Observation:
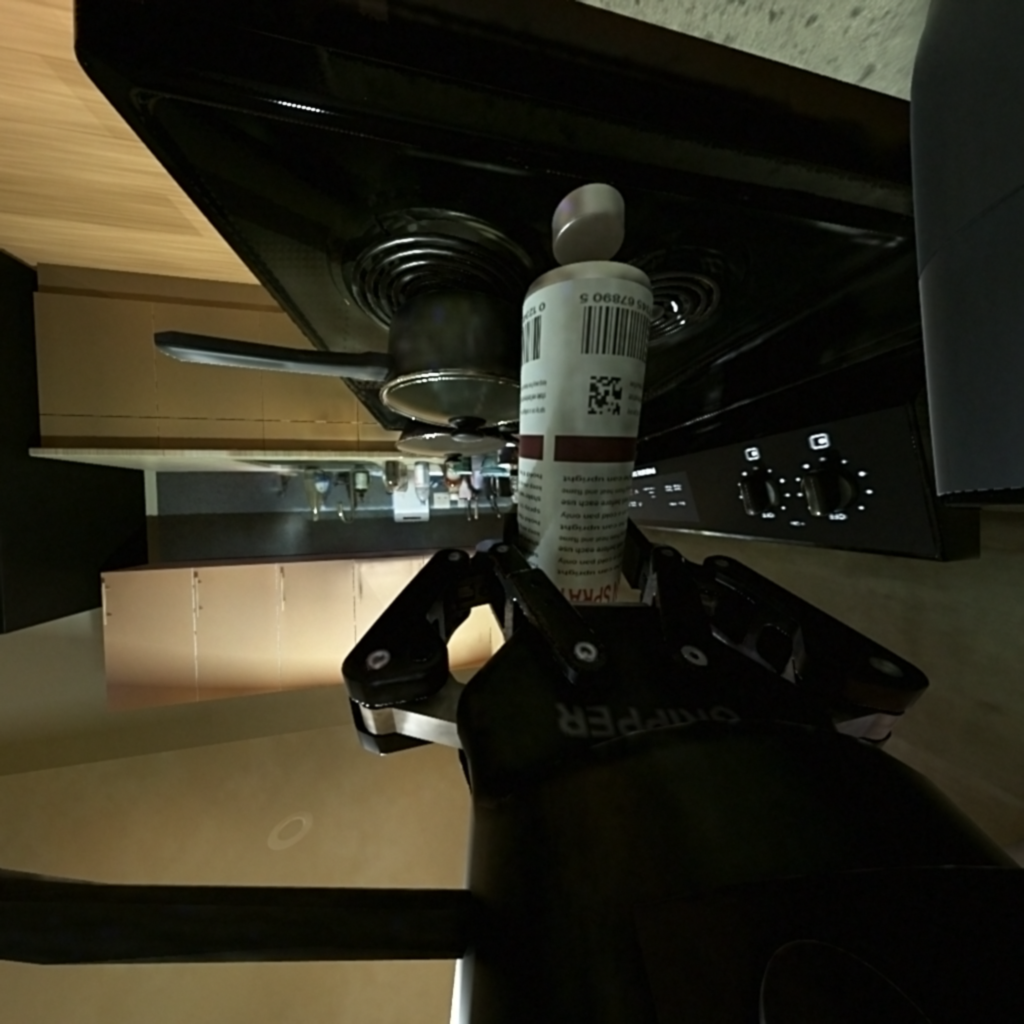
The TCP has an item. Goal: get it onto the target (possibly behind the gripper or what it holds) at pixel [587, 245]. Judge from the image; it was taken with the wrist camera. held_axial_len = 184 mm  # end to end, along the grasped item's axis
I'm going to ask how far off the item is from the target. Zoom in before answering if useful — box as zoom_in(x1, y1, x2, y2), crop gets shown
zoom_in(380, 220, 770, 610)
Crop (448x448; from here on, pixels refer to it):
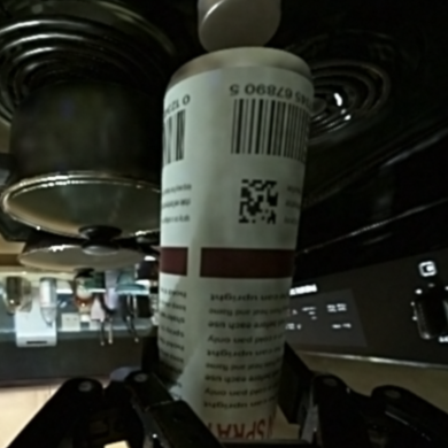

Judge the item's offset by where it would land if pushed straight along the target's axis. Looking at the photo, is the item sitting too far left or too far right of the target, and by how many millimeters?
Too far left, 0.9 mm

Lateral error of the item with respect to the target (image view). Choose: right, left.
Left

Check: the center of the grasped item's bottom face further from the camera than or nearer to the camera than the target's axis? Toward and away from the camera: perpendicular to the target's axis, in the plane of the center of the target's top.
Further

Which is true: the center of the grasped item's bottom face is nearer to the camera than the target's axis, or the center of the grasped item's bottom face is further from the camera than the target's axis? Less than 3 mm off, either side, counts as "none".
Further

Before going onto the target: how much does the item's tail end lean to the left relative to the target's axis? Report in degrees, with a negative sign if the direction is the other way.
6

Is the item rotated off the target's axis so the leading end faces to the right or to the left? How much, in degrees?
6° right

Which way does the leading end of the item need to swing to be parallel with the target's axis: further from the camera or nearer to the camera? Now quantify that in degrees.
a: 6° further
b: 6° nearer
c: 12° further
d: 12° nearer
c

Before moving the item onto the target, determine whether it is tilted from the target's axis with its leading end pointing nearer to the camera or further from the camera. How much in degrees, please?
12° nearer

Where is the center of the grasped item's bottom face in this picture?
(237, 83)

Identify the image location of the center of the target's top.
(238, 29)

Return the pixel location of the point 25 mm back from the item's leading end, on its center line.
(231, 157)

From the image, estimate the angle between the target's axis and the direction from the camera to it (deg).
51

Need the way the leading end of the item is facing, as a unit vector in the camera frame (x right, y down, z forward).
[0.02, -0.97, -0.24]

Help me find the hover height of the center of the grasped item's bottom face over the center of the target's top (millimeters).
8.0

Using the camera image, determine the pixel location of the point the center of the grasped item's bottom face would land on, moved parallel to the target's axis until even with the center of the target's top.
(236, 61)
